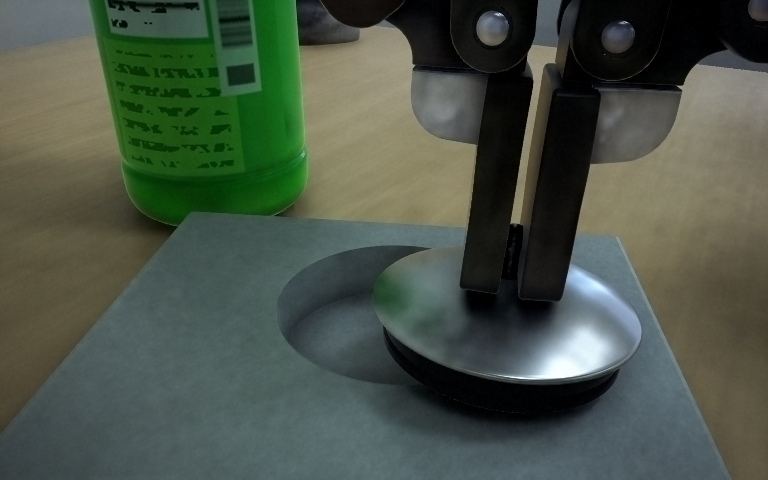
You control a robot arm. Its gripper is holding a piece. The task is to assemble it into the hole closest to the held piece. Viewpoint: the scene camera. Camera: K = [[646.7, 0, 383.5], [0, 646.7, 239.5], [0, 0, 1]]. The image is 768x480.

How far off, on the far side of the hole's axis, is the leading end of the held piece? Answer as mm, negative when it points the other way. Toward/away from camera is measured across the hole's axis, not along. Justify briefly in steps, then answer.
Bottom at (498, 338), hole at (399, 303)
Gap along the axis ≈ 3.0 mm
Pushed straight in, it lands at (497, 350)
Its miss has a component of 38.6 px closer to the camera
Scale that way ≈ 2.76 px/mm
Offset = 38.6 / 2.76 = 14.0 mm
=> -14.0
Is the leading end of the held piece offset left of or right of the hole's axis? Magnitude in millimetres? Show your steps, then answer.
Bottom at (498, 338), hole at (399, 303)
Gap along the axis ≈ 3.0 mm
Pushed straight in, it lands at (497, 350)
Its miss has a component of 100.4 px right
Scale that way ≈ 4.76 px/mm
Offset = 100.4 / 4.76 = 21.1 mm
=> Right, 21.1 mm
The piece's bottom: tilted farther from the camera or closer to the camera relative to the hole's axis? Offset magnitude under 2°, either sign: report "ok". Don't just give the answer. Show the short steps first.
If it were straight, the piece would be seen about 54° from end-on
It's seen about 59° from end-on
Its tail end leans 59 - 54 = 5° farther from the camera, so its bottom points closer to the camera
=> Closer
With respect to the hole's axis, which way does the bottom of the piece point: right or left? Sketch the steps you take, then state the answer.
Bottom at (498, 338)
20 mm back along its center line: (512, 246)
If it were straight, that would be at (509, 249)
The difference has a component of 4.1 px right
At about 5.51 px/mm, that's 4.1 / 5.51 = 0.7 mm
Its tail end leans asin(0.7 / 20) = 2° that way, so its bottom points left
=> Left
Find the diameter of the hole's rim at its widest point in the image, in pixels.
247 px
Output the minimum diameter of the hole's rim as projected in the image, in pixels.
138 px
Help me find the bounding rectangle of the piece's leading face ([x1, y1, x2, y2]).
[383, 283, 619, 414]
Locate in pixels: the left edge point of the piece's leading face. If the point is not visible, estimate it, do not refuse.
(383, 324)
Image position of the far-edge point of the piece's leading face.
(494, 284)
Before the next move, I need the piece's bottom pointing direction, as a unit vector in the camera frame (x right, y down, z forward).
[-0.06, 0.91, 0.41]
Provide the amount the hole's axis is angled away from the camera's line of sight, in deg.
56°
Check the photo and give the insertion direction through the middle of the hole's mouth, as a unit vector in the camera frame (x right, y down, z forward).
[-0.01, 0.88, 0.47]
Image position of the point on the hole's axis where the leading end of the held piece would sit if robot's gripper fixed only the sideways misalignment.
(399, 292)
